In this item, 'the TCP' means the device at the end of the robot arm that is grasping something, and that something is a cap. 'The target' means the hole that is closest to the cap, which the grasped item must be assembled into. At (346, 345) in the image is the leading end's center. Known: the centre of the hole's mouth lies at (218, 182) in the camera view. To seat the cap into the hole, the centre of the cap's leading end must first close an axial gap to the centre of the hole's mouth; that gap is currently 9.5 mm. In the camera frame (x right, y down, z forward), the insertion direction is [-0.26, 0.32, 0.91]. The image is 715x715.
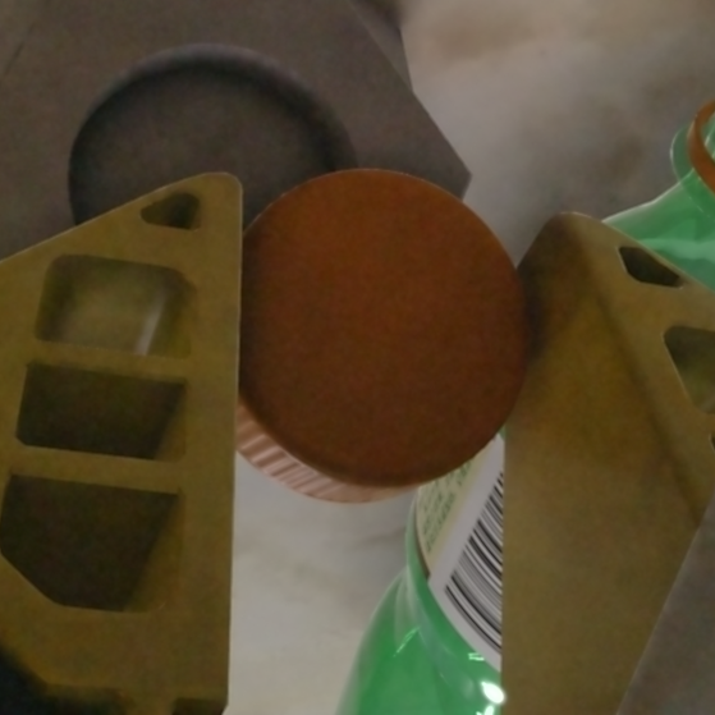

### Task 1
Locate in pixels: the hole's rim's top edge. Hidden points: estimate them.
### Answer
(221, 43)
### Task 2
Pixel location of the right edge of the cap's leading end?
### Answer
(491, 352)
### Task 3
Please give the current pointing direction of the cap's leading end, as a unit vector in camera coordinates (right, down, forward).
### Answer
[-0.24, 0.33, 0.91]
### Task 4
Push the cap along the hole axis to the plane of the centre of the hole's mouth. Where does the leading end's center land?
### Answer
(322, 361)
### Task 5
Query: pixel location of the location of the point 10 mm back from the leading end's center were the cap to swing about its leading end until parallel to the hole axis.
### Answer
(375, 326)
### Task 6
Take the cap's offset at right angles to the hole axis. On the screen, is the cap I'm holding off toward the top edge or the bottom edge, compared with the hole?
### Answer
bottom
